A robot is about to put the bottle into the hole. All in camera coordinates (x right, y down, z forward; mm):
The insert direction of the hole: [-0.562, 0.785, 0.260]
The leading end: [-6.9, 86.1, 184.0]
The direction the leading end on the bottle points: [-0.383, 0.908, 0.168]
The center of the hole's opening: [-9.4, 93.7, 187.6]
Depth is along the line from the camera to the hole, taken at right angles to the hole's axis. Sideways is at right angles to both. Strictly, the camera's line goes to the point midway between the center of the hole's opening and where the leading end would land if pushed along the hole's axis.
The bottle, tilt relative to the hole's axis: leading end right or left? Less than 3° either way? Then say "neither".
Right
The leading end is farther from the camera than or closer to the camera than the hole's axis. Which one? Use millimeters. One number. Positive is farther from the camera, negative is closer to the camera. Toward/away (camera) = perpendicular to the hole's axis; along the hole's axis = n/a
-2.1
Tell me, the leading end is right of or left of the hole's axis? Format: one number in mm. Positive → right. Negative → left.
-1.9
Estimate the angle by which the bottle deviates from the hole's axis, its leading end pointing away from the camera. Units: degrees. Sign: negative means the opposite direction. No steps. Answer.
-1
